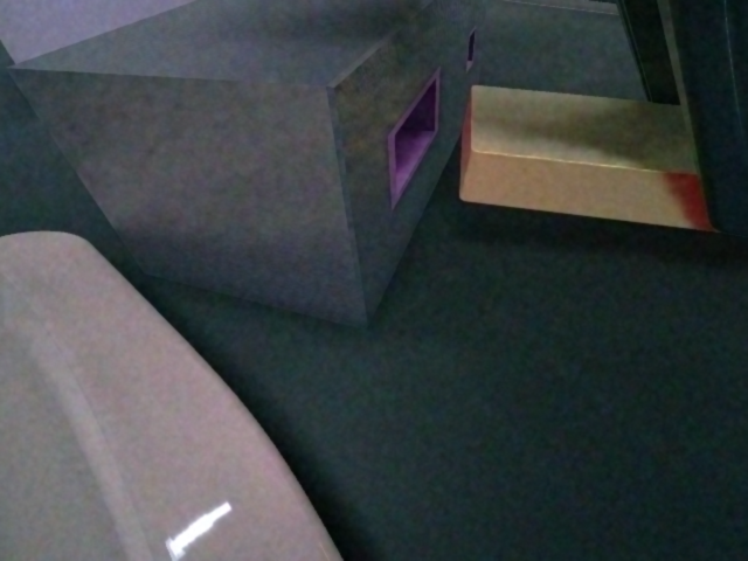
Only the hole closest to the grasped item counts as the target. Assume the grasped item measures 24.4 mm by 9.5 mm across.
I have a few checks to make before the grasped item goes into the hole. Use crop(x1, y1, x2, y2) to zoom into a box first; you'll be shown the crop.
crop(280, 0, 740, 460)
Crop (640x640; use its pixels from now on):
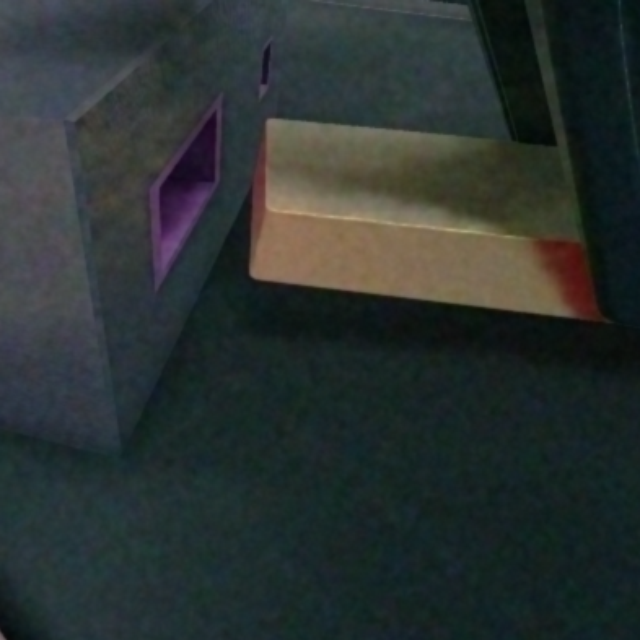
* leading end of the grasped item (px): (258, 193)
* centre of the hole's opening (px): (191, 184)
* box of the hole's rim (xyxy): [158, 107, 217, 272]
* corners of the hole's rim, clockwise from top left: (217, 107), (214, 182), (162, 272), (158, 188)
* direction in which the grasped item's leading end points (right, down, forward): [-0.99, -0.14, 0.09]
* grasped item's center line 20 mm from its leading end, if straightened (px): (426, 208)
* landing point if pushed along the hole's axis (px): (191, 187)

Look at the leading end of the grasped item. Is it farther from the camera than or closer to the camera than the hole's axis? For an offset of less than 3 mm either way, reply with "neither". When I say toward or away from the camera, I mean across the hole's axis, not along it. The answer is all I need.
neither

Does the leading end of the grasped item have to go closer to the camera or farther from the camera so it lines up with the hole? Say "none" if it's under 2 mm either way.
none

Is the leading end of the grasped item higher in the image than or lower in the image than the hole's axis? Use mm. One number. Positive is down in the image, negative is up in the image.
0.3

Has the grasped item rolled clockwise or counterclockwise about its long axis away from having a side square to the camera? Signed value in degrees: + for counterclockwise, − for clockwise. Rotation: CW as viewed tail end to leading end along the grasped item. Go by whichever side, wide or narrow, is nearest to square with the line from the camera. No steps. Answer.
28

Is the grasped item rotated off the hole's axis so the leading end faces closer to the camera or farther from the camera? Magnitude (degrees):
13 deg closer

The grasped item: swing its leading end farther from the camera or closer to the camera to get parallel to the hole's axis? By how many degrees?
13 deg farther
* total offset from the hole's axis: 0.4 mm
